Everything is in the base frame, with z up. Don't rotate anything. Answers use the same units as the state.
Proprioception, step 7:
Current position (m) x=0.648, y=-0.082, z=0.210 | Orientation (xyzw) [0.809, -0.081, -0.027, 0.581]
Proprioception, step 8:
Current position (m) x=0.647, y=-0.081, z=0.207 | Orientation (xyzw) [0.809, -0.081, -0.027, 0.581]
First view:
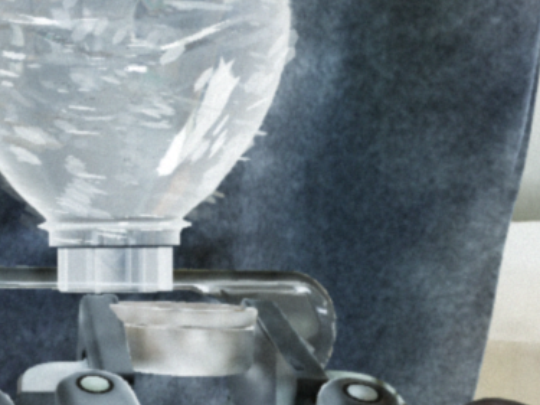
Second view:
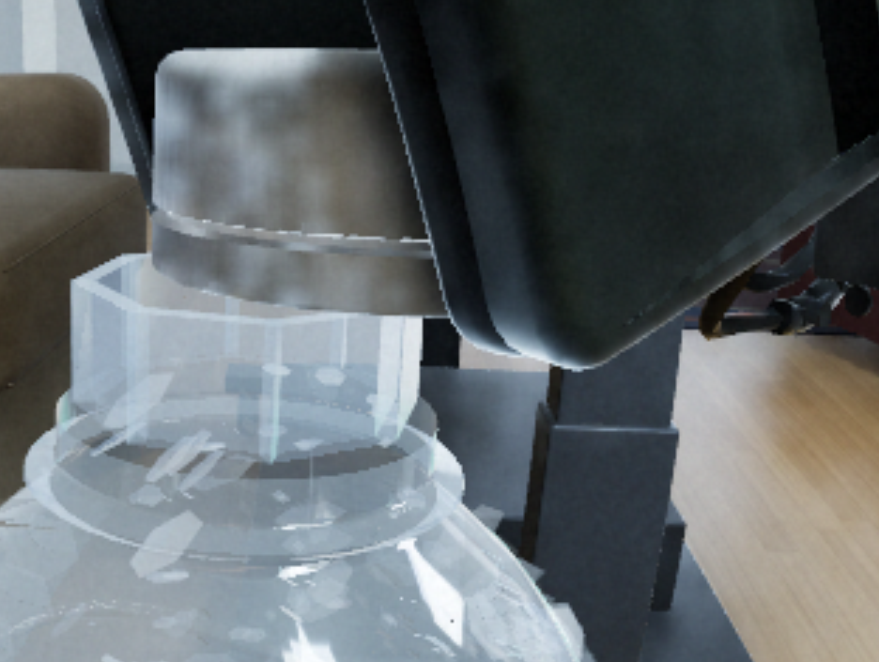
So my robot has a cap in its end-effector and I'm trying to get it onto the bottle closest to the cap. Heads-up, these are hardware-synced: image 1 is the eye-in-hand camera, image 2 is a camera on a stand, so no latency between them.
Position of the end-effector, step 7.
x=0.648, y=-0.082, z=0.210
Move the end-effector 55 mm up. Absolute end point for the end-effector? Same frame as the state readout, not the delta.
x=0.647, y=-0.081, z=0.262
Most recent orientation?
[0.809, -0.081, -0.027, 0.581]
